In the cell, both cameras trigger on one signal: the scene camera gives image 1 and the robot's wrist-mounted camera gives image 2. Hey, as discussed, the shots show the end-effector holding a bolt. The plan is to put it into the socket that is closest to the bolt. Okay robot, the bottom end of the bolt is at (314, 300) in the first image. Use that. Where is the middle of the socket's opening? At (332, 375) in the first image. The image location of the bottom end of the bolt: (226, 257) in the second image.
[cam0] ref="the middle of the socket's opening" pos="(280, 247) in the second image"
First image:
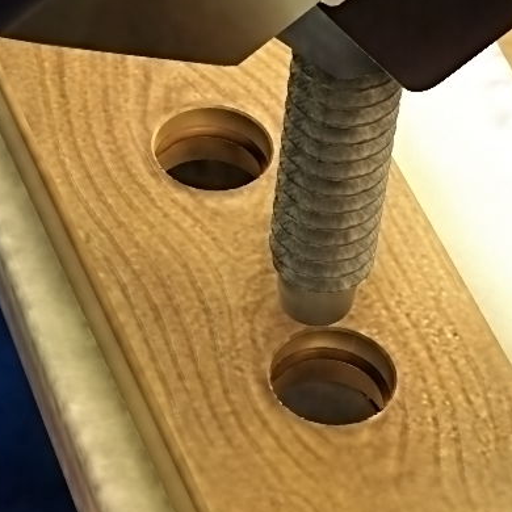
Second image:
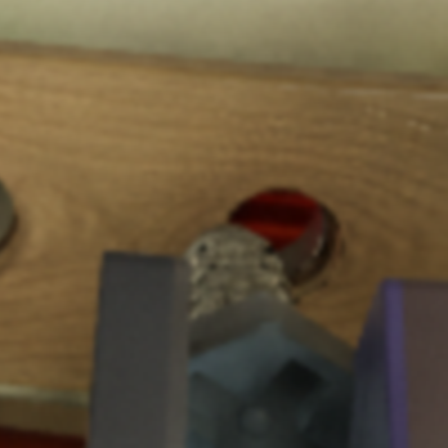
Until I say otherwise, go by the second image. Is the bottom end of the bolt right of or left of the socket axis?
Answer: Left

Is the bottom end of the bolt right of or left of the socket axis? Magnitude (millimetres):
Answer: 6 mm left

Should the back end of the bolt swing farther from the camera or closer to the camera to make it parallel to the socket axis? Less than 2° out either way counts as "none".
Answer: none

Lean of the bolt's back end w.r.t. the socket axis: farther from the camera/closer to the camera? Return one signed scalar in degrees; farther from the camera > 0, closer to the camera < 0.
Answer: -1

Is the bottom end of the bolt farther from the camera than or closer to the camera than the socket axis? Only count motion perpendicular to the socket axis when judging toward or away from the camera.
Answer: Closer

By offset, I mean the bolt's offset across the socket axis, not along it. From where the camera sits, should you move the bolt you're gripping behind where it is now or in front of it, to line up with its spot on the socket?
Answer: Behind

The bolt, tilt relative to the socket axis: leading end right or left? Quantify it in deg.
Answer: 1° left
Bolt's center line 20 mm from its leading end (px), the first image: (333, 169)
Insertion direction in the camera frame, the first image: [-0.12, 0.62, 0.78]
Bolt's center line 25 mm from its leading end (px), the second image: (240, 334)
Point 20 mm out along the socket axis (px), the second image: (295, 306)
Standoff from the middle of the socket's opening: 5 mm
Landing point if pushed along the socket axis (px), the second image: (224, 243)
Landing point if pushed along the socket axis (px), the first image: (310, 333)

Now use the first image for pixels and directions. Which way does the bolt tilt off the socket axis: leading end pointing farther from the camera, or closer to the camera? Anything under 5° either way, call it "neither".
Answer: neither

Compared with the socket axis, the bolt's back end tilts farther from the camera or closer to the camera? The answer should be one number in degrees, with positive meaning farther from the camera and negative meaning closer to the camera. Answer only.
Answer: 0
